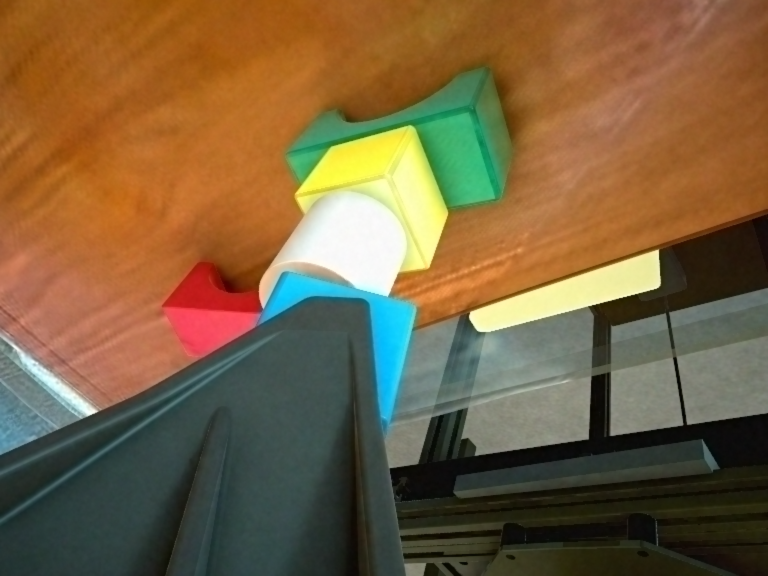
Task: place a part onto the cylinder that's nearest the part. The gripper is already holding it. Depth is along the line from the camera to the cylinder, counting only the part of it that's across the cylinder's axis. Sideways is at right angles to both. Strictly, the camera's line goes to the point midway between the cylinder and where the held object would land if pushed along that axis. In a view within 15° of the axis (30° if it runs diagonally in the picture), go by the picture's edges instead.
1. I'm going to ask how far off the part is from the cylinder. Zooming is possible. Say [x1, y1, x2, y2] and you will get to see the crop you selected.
[200, 180, 490, 470]
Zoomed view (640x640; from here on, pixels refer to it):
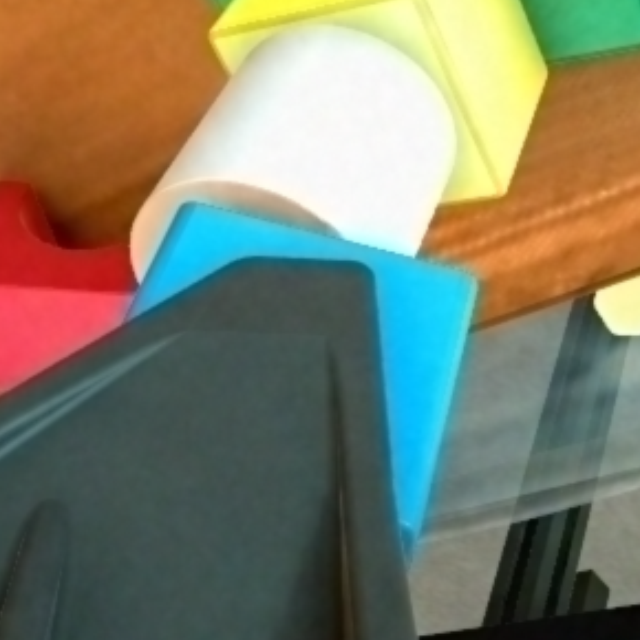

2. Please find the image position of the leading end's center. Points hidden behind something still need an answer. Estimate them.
(314, 336)

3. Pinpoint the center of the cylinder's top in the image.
(253, 288)

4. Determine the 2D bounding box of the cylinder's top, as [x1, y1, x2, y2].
[127, 180, 382, 382]

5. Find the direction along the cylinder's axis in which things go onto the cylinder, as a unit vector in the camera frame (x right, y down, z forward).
[0.28, -0.64, 0.72]

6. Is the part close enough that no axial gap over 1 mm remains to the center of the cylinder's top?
no

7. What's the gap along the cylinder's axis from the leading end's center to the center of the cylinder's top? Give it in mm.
5.5 mm

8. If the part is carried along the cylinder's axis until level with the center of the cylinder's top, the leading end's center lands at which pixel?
(332, 299)

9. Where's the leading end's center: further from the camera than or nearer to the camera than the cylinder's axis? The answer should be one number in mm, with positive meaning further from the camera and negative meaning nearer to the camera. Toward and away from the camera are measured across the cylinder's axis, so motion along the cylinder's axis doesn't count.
-4.0

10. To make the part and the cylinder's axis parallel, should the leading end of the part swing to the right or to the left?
right

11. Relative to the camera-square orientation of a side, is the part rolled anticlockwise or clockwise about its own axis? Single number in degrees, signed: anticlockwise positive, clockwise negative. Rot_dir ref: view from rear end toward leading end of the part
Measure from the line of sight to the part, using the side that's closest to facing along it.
+7
